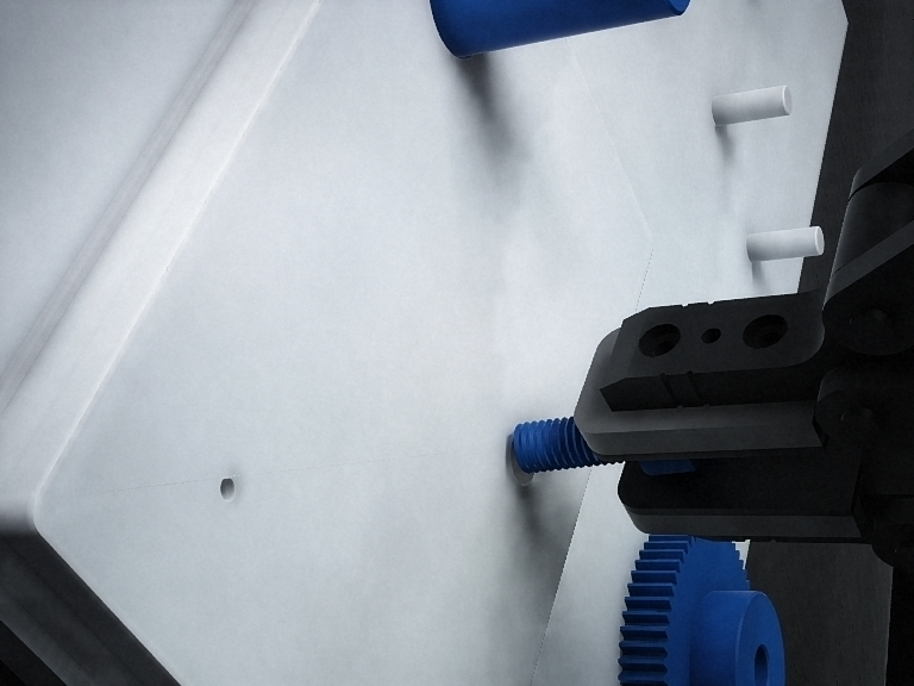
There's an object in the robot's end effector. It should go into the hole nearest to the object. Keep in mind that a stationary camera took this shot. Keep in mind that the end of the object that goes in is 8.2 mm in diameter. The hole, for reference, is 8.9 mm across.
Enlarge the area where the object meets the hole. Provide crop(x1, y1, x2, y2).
crop(460, 360, 610, 510)
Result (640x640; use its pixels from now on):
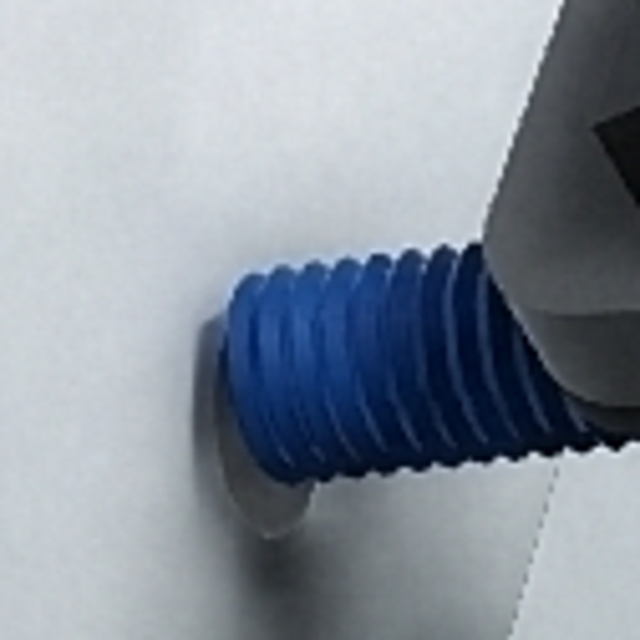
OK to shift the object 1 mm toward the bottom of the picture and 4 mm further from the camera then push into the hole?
No. Swing the object's back end 3 degrees toward the bottom of the picture and 4 degrees nearer to the camera, pivoting on its leading end. Then make that move, and slide it straight in.
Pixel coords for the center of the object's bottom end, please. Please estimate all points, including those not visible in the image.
(268, 377)
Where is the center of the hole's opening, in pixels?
(272, 415)
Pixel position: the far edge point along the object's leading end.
(310, 376)
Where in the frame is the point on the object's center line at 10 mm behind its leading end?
(518, 348)
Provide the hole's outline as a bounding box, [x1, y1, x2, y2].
[218, 297, 323, 535]
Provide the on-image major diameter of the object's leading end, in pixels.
220
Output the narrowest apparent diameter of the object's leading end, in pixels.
83
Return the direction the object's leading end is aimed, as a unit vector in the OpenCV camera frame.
[-0.90, 0.14, 0.41]
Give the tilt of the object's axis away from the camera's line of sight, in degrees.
68
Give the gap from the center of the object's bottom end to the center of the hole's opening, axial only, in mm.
2
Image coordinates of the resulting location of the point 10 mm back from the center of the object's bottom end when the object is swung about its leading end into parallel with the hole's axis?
(513, 365)
